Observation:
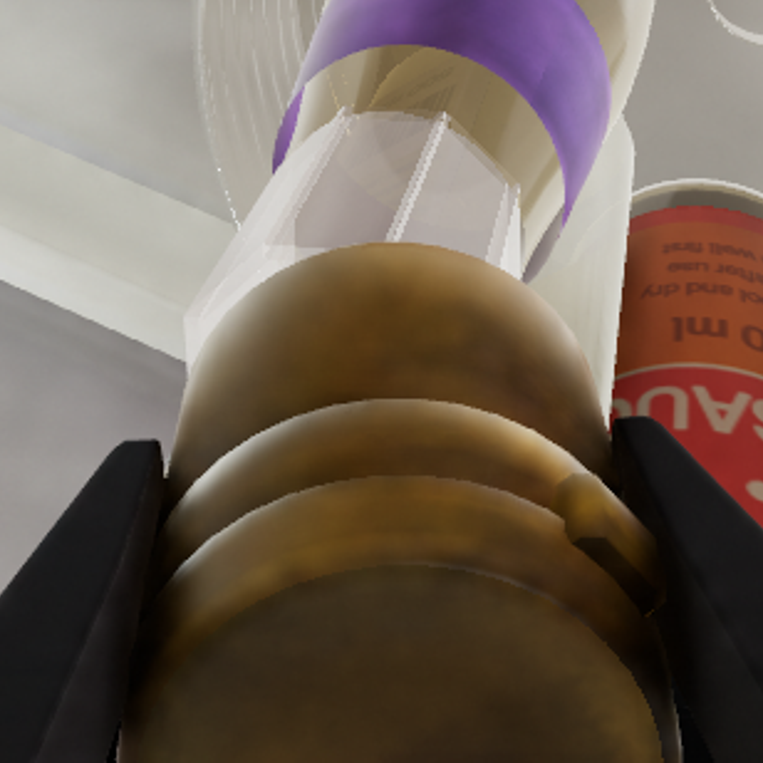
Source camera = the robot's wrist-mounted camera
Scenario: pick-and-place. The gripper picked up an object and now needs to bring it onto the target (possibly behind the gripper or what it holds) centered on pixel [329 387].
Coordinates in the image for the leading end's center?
[390, 425]

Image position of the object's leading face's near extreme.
[457, 244]

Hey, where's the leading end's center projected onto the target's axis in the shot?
[307, 441]

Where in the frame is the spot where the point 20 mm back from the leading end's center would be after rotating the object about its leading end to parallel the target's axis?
[327, 609]

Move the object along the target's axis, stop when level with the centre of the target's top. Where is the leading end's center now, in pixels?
[408, 371]

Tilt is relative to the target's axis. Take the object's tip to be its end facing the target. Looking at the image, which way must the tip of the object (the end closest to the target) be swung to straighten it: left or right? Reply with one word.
right

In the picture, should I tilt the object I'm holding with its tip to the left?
No

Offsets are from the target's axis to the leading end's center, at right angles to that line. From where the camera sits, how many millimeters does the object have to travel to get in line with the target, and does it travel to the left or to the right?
6 mm, to the left

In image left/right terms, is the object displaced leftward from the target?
No

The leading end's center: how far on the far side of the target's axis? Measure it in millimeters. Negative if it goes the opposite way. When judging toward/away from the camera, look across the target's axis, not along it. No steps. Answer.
-5
